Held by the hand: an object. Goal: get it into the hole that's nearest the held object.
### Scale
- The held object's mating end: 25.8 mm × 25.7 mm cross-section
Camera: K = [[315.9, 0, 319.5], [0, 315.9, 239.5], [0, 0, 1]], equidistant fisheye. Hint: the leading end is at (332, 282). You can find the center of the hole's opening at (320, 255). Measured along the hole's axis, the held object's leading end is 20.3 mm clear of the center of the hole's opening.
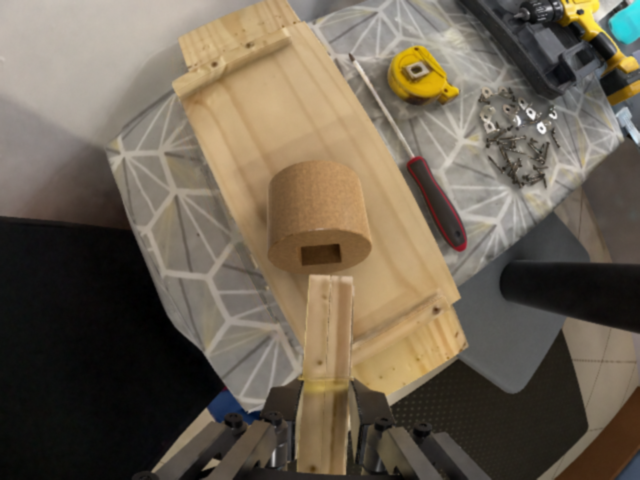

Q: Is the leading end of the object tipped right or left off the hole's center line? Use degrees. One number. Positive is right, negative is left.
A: 8
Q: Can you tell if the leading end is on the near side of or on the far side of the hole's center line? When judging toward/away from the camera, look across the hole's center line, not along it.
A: Near side
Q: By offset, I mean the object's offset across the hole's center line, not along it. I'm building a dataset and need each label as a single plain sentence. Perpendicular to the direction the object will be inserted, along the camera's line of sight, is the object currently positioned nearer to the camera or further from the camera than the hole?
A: It is positioned nearer to the camera.
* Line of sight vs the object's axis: 71 degrees
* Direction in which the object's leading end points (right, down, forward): [0.06, -0.89, 0.46]
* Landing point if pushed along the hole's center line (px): (328, 251)
